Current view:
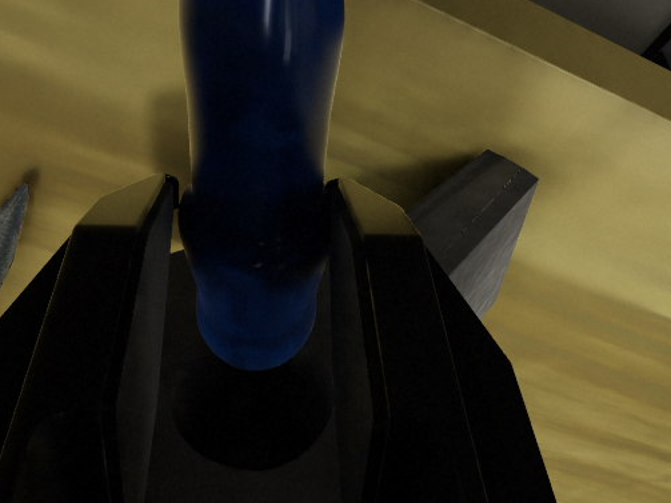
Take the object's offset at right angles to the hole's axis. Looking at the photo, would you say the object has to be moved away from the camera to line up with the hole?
No
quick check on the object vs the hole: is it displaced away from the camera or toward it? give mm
away from the camera, 3 mm
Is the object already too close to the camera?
No
